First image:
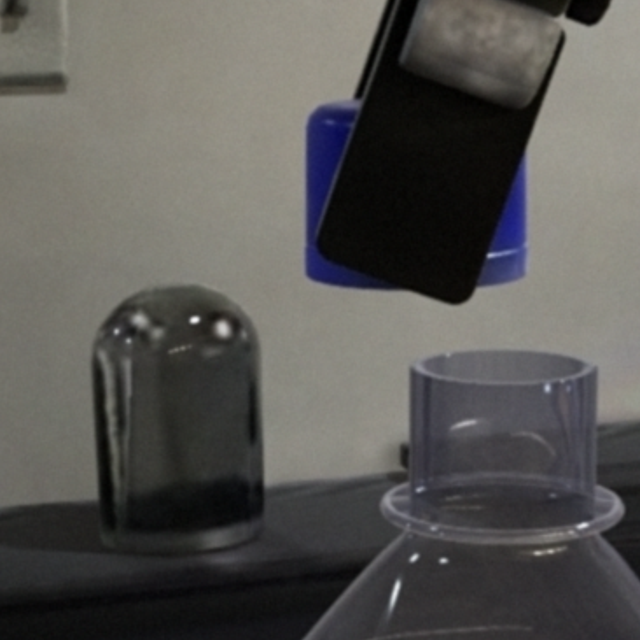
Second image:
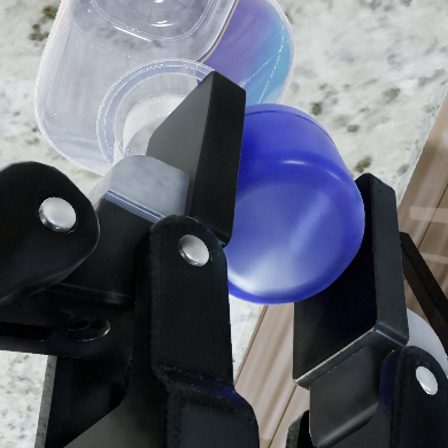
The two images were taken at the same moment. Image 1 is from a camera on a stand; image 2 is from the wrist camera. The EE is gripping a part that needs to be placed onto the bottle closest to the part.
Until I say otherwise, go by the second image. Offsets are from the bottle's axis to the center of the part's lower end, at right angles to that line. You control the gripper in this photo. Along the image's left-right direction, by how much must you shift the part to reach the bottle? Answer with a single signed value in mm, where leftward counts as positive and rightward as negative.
+16.1 mm

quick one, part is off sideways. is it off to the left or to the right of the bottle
to the right

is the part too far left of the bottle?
no
